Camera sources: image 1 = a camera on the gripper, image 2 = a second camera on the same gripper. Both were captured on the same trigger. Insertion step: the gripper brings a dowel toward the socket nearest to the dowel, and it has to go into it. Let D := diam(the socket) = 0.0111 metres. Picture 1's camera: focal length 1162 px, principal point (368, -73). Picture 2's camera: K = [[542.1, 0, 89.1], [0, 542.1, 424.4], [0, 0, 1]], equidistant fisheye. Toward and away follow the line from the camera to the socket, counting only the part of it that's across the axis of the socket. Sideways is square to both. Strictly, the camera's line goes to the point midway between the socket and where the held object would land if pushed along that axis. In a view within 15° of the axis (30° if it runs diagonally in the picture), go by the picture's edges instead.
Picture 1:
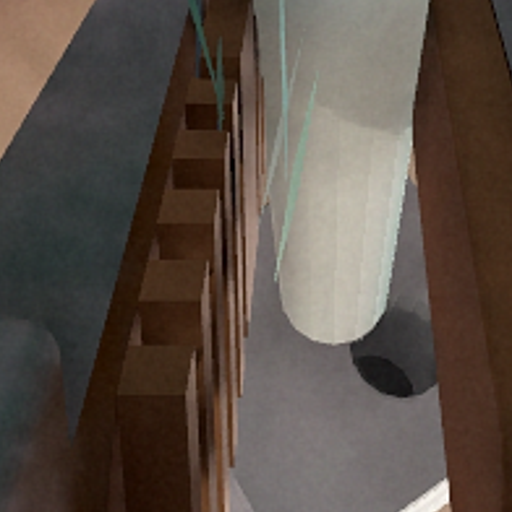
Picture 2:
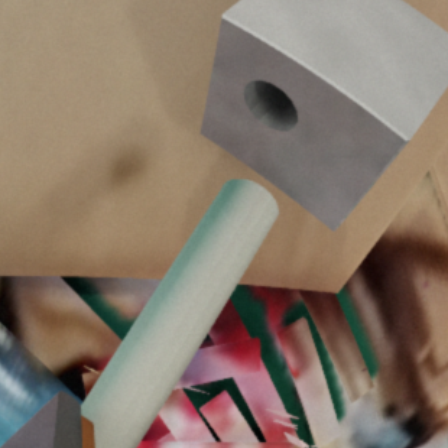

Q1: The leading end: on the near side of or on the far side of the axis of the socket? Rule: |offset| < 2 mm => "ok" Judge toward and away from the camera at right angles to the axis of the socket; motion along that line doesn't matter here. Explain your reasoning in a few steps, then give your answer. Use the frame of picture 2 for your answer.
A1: Picture 2: leading end at (253, 196), socket at (270, 106)
Picture 1: leading end at (334, 291), socket at (400, 344)
Let g be the gap along the axis, d the offset away from picture 2's camera, and s the offset to the right in picture 2
s ≈ 8.4 mm
In picture 2 it looks 13.6 mm out along the axis: 0.78 g + 0.62 d - 0.03 s = 13.6
In picture 1 it looks -8.1 mm across the axis (right is positive): -0.77 d - 0.64 s = -8.1
Solving: g = 14.9 mm, d = 3.5 mm
Answer: Far side

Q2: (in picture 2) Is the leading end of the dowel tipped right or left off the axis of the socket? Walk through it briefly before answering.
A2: Leading end at (253, 196)
30 mm back along its center line: (165, 337)
If it were straight, that would be at (143, 322)
The difference has a component of 25.7 px right
At about 6.43 px/mm, that's 25.7 / 6.43 = 4.0 mm
Its rear end leans asin(4.0 / 30) = 8° that way, so its leading end points left
Answer: Left

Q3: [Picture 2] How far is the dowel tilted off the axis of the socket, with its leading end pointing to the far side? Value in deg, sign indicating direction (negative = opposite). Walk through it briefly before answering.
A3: Leading end at (253, 196)
30 mm back along its center line: (165, 337)
If it were straight, that would be at (143, 322)
The difference has a component of 1.3 px to the near side
At about 1.5 px/mm, that's 1.3 / 1.5 = 0.9 mm
Its rear end leans asin(0.9 / 30) = 2° that way, so its leading end points to the far side
Answer: 2
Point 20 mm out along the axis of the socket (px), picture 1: (434, 277)
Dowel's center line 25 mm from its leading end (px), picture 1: (336, 203)
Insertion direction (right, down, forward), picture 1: [-0.14, 0.61, 0.78]
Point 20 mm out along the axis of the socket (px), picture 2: (204, 174)
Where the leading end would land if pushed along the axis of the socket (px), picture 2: (298, 146)
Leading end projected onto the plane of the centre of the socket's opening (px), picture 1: (317, 340)
